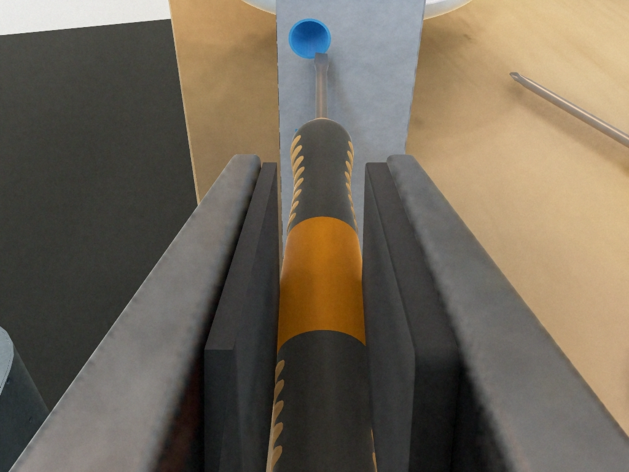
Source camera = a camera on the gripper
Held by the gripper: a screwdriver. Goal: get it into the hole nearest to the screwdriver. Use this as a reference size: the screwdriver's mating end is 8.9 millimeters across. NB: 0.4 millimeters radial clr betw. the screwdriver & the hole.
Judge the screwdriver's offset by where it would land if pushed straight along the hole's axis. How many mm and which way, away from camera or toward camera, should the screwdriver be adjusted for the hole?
2.5 mm toward the camera.

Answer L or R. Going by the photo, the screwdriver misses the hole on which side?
R
